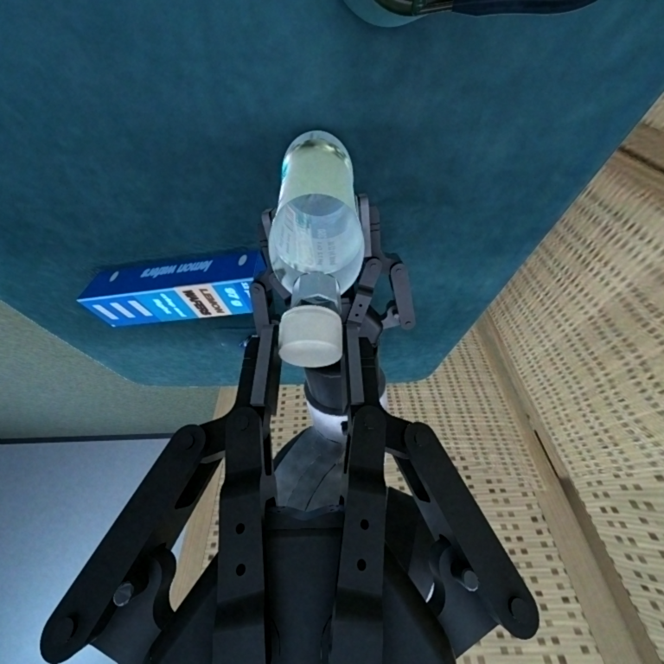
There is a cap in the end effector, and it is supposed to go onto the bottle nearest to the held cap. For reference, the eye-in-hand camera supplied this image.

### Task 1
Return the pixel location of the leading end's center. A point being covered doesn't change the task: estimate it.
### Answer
[311, 321]

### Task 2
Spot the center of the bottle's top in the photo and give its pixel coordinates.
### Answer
[316, 311]

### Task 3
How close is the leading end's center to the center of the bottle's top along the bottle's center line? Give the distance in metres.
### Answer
0.0038 m

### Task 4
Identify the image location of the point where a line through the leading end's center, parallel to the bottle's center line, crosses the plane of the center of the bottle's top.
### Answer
[311, 316]

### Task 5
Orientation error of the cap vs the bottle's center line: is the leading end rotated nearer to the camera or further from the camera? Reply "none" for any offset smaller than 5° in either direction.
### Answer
Nearer

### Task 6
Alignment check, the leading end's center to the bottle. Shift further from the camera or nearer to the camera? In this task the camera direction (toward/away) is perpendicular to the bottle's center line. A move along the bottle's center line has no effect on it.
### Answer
Nearer

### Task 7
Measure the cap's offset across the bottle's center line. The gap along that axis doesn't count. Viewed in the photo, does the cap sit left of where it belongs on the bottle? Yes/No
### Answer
Yes
